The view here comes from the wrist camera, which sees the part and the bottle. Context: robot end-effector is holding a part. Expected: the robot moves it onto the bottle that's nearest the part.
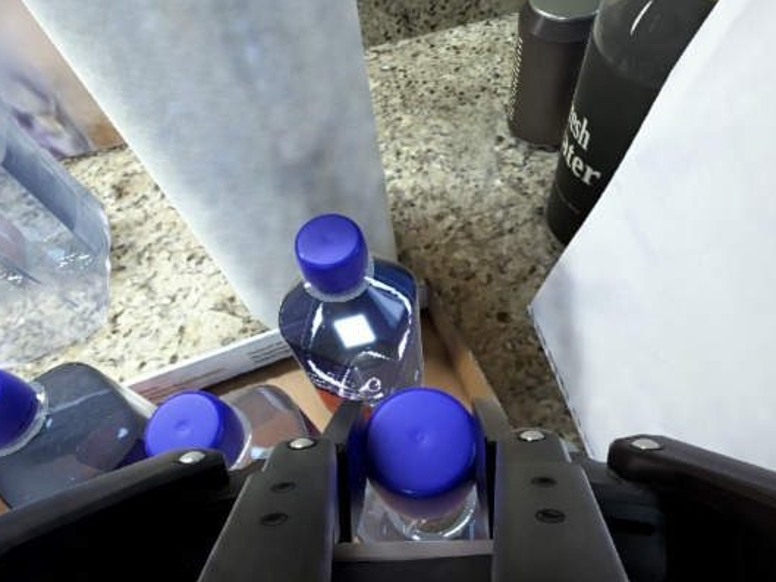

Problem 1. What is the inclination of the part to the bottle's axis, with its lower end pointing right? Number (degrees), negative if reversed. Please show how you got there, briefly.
Lower end at [423, 466]
20 mm back along its center line: [420, 440]
If it were straight, that would be at [419, 450]
The difference has a component of 1.1 px right
At about 4.06 px/mm, that's 1.1 / 4.06 = 0.3 mm
Its upper end leans asin(0.3 / 20) = 1° that way, so its lower end points left
Final answer: -1
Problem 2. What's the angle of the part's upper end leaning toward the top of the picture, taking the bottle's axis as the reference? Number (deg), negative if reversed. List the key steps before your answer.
Lower end at [423, 466]
20 mm back along its center line: [420, 440]
If it were straight, that would be at [419, 450]
The difference has a component of 10.1 px toward the top of the picture
At about 4.11 px/mm, that's 10.1 / 4.11 = 2.5 mm
Its upper end leans asin(2.5 / 20) = 7° that way, so its lower end points toward the bottom of the picture
Final answer: 7
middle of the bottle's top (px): [427, 484]
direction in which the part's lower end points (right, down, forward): [0.06, 0.58, 0.81]
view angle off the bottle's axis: 9°
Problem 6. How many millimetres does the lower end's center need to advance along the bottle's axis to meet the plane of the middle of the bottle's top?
Unclear when looking along the axis: probably 23 to 42 mm. A side view would settle it.
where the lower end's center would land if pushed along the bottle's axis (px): [427, 484]
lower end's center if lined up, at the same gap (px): [423, 466]
